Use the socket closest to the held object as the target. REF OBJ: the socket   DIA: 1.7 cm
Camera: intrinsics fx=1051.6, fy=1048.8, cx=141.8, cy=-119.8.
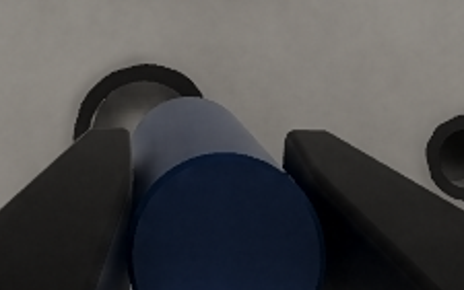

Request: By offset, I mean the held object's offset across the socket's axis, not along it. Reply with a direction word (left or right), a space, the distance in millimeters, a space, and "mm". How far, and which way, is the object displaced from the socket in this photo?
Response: right 6 mm
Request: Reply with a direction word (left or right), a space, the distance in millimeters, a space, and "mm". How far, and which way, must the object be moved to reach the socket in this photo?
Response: left 6 mm
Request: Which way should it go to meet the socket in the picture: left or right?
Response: Left
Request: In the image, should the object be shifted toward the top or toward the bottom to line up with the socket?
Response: Toward the top
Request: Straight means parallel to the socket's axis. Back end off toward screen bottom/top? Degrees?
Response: Toward screen bottom, 4°
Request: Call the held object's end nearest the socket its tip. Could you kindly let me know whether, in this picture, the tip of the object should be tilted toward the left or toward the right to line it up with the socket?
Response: The tip should be tilted toward the right.
